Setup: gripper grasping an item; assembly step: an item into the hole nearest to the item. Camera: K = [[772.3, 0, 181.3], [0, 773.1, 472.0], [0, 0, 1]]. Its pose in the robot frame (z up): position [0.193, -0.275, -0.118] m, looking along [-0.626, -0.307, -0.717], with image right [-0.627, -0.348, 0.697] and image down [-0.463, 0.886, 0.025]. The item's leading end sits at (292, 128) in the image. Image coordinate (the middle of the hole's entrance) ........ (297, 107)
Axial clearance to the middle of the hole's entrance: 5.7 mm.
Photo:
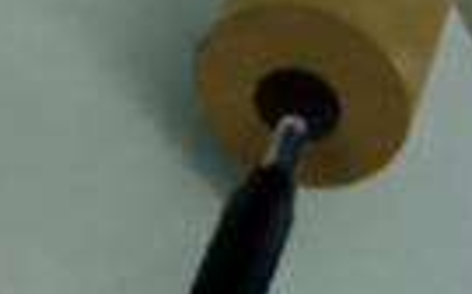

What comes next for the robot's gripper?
It's lined up and straight, so slide it straight in.

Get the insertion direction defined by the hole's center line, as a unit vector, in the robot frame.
[0.00, -1.00, 0.00]

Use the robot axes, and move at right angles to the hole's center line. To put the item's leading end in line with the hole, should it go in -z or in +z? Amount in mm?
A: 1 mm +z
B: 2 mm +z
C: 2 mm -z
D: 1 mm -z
C
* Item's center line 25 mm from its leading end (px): (242, 258)
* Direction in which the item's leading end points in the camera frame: [0.33, -0.89, 0.32]
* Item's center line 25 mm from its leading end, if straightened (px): (239, 258)
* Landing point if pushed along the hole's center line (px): (303, 100)
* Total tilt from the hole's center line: 1 deg
